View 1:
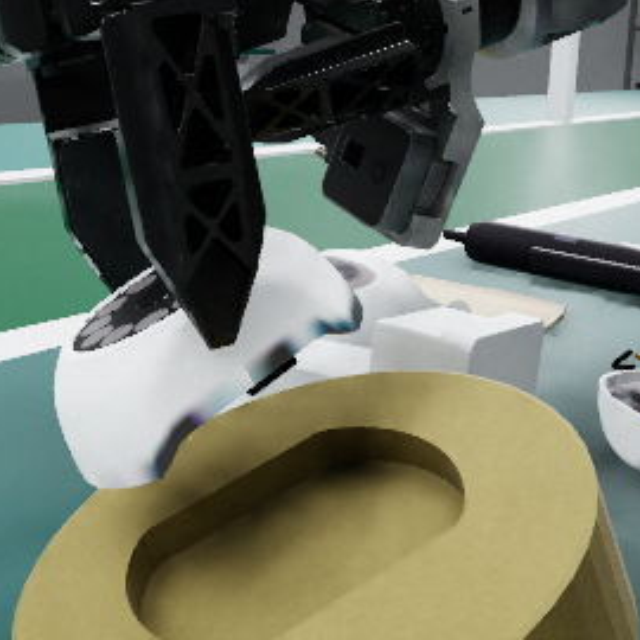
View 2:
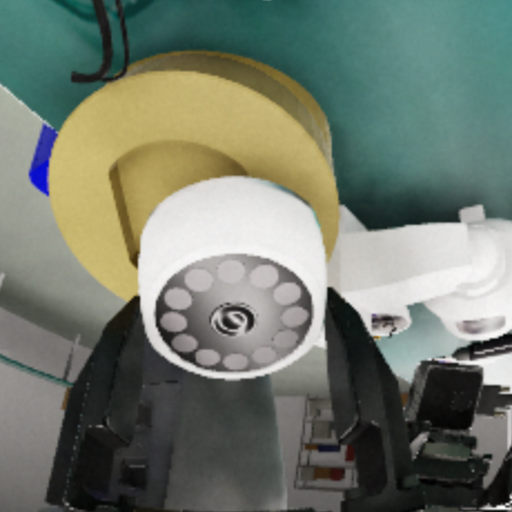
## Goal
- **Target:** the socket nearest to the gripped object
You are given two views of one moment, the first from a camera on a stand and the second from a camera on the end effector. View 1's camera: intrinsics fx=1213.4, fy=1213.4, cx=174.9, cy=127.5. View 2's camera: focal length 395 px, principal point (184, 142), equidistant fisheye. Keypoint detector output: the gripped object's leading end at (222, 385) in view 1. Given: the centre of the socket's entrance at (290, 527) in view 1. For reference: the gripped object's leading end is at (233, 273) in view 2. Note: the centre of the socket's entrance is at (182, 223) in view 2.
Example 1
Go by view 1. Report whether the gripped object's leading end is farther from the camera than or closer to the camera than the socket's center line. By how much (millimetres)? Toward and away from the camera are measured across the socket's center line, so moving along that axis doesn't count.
Farther, 27.6 mm
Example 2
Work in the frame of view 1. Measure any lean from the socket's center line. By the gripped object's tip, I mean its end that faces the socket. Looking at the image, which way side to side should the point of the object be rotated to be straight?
Left
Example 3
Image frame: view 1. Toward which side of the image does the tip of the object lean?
Right
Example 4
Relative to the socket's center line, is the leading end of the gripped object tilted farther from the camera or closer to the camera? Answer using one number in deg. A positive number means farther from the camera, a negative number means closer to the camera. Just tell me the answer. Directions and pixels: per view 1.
-6
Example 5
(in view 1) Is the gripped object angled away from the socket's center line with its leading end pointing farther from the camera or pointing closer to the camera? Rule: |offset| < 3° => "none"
Closer
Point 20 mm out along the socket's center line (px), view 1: (263, 454)
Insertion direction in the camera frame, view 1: [0.34, 0.91, 0.22]
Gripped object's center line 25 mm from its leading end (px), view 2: (233, 313)
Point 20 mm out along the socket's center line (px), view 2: (170, 250)
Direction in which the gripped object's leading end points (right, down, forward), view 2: [0.11, -0.25, 0.96]
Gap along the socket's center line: 27.1 mm
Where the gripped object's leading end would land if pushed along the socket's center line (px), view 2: (242, 233)
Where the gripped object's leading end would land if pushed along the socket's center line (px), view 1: (256, 476)
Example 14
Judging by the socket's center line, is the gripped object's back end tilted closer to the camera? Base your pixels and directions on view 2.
Yes
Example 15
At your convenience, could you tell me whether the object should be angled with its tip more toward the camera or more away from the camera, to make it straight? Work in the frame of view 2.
Toward
